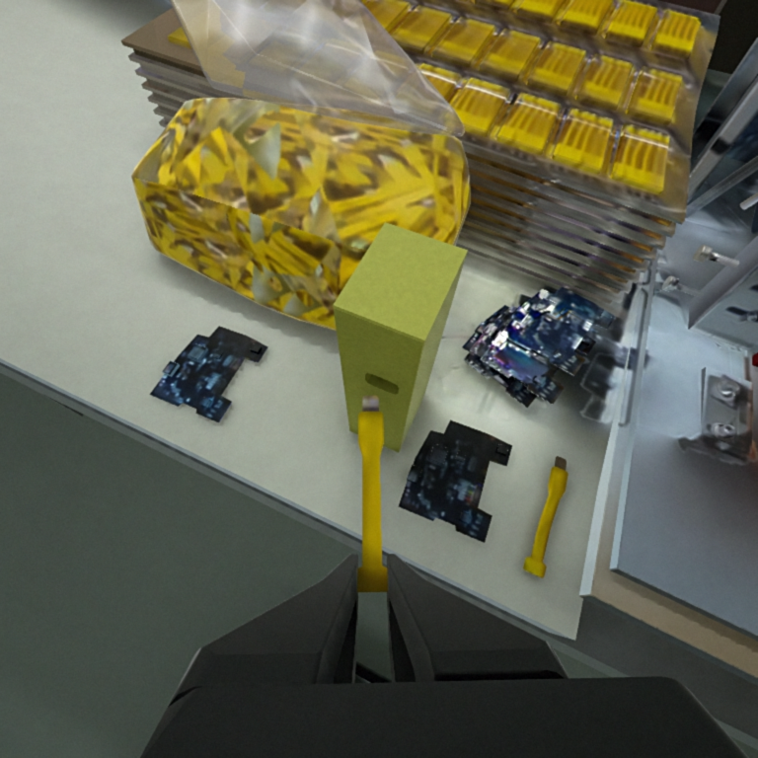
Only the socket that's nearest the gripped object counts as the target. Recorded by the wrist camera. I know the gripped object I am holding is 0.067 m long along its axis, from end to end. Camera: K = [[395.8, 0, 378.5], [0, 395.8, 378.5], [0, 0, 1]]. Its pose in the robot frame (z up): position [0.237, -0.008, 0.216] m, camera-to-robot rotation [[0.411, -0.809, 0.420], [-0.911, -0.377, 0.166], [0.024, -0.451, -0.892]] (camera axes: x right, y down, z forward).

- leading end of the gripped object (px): (370, 396)
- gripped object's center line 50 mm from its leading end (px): (371, 533)
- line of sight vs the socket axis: 66°
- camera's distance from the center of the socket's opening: 16.4 cm
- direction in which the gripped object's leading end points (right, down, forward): [-0.02, -0.89, 0.45]
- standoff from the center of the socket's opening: 10.1 mm
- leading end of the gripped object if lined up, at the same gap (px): (371, 404)
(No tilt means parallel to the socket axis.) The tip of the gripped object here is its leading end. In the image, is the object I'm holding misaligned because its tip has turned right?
No
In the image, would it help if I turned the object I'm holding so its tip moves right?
Yes
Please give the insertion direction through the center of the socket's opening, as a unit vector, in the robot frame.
[1.00, 0.00, 0.00]
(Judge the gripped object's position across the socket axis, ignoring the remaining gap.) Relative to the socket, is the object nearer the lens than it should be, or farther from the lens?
Nearer
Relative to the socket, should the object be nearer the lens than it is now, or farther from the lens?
Farther
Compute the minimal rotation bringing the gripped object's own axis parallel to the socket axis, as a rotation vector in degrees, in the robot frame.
[0, 0, -25]
